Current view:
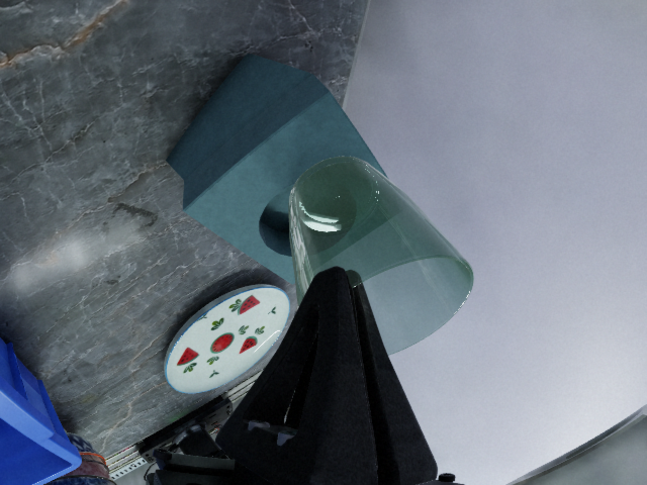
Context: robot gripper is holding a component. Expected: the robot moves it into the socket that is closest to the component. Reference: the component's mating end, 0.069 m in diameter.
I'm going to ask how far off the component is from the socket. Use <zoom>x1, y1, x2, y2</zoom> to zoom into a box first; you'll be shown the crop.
<zoom>200, 0, 520, 320</zoom>
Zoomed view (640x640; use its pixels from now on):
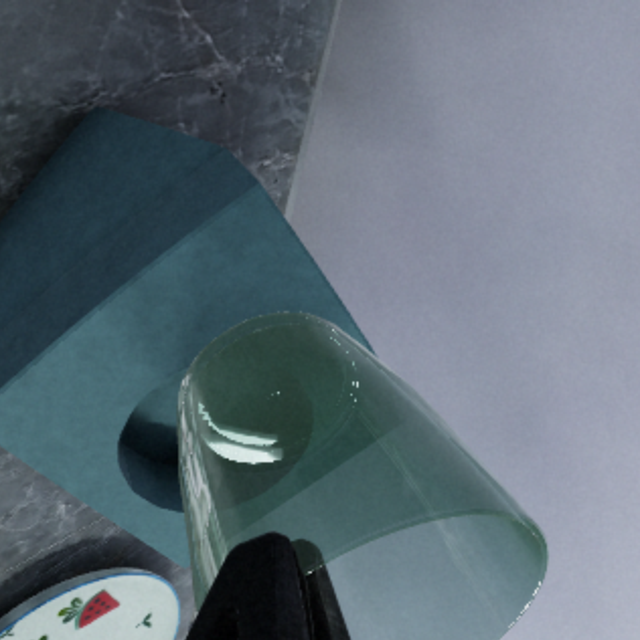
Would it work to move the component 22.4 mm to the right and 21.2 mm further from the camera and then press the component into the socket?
Not yet. That move goes the wrong way. Shift the component 22.4 mm to the left and 21.2 mm further from the camera. Then push it straight in.
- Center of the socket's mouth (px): [218, 442]
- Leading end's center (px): [270, 391]
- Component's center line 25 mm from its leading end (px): [296, 443]
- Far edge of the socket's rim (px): [249, 501]
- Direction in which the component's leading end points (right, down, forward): [-0.27, -0.69, 0.67]
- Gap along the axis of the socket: 10.8 mm
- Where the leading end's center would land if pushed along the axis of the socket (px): [260, 372]
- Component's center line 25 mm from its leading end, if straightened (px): [297, 443]
